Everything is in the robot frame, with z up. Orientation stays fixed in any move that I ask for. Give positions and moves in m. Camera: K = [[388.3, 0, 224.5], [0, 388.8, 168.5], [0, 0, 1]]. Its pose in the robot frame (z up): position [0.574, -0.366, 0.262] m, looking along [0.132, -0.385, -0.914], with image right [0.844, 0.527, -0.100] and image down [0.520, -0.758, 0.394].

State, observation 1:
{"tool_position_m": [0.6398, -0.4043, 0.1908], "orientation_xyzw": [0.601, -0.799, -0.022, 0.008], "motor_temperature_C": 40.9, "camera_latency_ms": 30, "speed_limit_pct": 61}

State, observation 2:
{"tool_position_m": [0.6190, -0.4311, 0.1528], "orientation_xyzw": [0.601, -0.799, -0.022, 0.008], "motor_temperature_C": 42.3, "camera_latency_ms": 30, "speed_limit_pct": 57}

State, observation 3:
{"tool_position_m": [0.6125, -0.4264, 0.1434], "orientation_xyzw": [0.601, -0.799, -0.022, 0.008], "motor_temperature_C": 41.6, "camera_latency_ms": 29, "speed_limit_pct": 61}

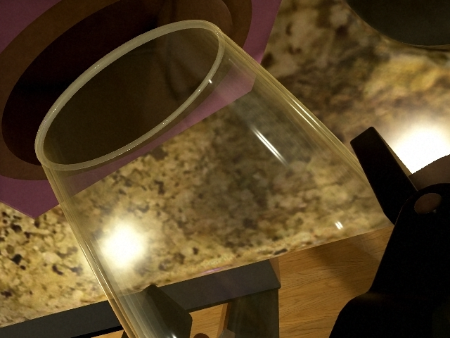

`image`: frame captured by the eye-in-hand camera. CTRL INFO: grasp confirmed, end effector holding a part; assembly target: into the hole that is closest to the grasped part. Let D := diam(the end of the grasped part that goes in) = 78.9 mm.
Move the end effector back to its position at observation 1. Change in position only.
[0.0273, 0.0221, 0.0474]
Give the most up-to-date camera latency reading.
29 ms
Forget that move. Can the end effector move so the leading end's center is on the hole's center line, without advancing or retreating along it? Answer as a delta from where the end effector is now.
[0.0002, 0.0000, -0.0005]
